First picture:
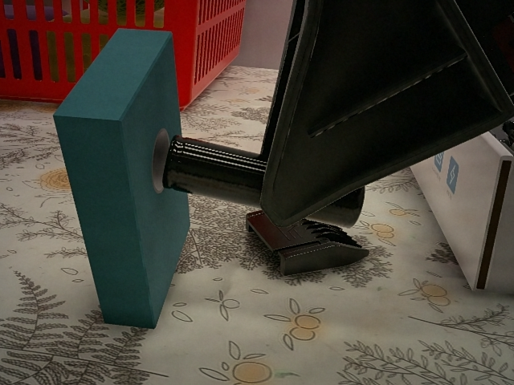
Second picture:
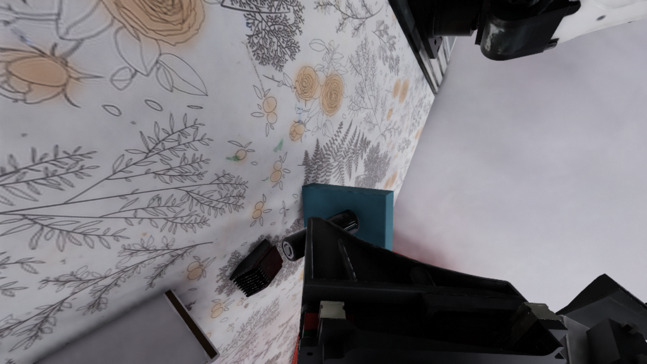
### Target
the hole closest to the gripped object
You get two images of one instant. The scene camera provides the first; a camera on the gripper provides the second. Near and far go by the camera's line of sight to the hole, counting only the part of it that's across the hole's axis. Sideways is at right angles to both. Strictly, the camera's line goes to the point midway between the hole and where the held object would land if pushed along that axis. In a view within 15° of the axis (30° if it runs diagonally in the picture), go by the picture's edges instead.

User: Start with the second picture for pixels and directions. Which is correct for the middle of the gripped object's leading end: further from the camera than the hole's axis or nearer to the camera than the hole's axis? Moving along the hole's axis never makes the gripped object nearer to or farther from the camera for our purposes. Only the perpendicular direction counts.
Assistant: nearer

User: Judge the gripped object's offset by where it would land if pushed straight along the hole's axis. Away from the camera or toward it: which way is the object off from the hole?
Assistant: toward

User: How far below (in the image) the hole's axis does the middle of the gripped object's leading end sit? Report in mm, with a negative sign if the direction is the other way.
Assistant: -1.4

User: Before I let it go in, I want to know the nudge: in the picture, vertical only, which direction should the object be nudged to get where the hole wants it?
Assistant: Down

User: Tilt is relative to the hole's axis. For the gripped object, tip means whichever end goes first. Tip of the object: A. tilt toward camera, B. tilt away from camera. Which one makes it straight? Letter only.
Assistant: B
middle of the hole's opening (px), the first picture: (161, 161)
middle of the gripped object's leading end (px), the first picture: (167, 160)
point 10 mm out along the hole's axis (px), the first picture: (189, 163)
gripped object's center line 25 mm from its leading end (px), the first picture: (239, 177)
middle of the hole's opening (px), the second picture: (348, 222)
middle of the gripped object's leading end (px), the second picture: (350, 218)
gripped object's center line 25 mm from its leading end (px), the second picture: (330, 228)
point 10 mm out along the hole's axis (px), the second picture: (343, 225)
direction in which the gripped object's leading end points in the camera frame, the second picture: [0.75, -0.22, 0.63]
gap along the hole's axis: 3.9 mm
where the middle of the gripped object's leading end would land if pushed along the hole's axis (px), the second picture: (352, 217)
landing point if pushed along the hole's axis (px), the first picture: (156, 159)

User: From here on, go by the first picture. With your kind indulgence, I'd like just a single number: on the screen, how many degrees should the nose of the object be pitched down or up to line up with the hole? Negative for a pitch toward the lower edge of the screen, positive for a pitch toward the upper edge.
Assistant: -8°

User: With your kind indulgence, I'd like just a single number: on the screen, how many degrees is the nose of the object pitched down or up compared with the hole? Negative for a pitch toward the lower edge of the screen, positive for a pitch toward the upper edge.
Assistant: +8°

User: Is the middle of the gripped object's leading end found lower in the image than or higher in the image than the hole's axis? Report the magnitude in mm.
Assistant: 0.3 mm higher

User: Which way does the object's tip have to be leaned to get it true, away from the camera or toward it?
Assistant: Away

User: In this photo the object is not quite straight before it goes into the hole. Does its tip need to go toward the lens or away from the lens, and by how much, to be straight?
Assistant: Away from the lens, 12°
